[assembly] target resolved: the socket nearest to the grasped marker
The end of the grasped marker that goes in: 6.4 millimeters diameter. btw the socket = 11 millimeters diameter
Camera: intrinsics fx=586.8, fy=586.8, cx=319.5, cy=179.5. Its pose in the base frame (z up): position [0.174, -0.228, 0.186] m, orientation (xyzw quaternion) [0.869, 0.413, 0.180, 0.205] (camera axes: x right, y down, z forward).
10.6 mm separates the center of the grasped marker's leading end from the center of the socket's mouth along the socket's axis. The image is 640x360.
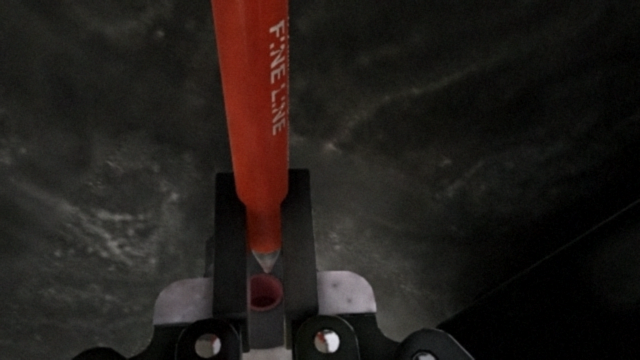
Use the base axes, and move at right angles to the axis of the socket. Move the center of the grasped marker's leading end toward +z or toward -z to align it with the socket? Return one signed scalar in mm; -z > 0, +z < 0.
0.0
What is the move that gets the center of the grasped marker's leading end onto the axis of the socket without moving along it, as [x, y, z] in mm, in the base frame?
[-1.3, -1.7, 0.0]
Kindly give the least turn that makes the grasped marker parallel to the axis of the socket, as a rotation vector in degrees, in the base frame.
[-5, -7, -1]
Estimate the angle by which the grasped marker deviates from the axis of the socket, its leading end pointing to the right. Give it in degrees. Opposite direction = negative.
1
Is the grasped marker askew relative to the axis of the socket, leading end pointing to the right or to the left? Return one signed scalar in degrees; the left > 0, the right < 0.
-1
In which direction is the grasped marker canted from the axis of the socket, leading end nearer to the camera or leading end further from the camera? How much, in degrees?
8° further
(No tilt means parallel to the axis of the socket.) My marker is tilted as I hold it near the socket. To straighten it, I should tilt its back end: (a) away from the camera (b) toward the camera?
a
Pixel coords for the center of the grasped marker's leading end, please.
(267, 271)
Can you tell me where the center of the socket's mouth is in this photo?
(261, 291)
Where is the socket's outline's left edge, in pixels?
(243, 292)
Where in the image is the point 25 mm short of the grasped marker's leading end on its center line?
(264, 228)
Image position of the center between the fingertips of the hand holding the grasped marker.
(263, 196)
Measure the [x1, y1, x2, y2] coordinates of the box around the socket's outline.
[243, 276, 279, 307]
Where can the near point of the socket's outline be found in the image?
(262, 307)
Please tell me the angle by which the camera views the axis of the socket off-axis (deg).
32
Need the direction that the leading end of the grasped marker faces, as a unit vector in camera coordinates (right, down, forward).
[-0.04, 0.57, 0.82]
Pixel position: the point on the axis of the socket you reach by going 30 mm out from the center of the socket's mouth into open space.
(258, 230)
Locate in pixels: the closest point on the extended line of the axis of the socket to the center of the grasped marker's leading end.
(260, 271)
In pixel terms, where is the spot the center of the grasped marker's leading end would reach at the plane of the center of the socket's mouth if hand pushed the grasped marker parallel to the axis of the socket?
(268, 291)
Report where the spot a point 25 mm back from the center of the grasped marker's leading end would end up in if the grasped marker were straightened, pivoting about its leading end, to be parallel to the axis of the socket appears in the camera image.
(265, 216)
